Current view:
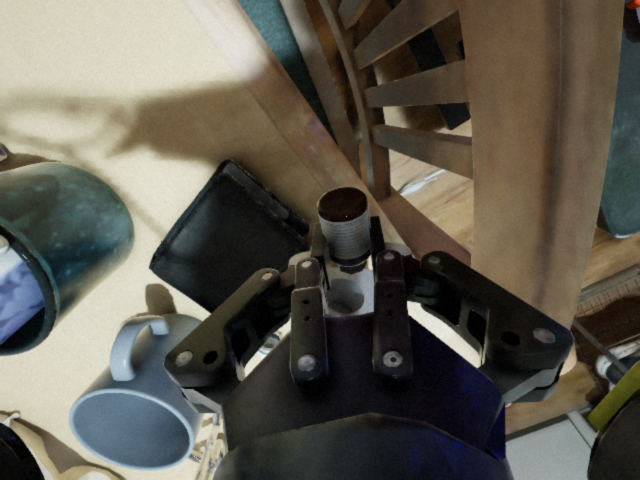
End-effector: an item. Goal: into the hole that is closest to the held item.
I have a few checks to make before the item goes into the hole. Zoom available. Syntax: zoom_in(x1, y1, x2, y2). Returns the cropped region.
zoom_in(230, 160, 430, 360)
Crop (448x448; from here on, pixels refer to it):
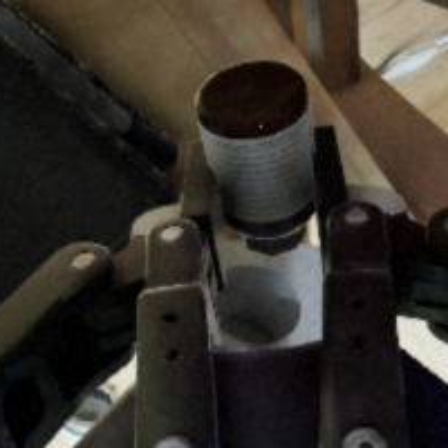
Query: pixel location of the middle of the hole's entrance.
(253, 303)
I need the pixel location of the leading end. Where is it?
(273, 231)
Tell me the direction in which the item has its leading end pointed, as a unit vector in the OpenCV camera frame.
[0.18, 0.73, 0.66]
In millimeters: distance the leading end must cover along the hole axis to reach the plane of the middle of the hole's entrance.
32.7 mm
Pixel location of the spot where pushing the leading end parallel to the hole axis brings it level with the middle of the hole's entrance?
(253, 301)
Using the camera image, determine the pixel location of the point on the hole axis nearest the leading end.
(274, 232)
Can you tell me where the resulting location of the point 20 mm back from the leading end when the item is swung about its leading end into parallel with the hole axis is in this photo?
(288, 179)
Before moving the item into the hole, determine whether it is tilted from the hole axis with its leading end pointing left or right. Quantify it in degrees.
17.0 degrees right
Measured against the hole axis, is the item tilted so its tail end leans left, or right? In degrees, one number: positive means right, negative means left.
-17.0
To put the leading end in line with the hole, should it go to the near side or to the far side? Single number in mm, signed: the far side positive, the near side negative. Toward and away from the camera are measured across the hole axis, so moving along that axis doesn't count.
-0.4
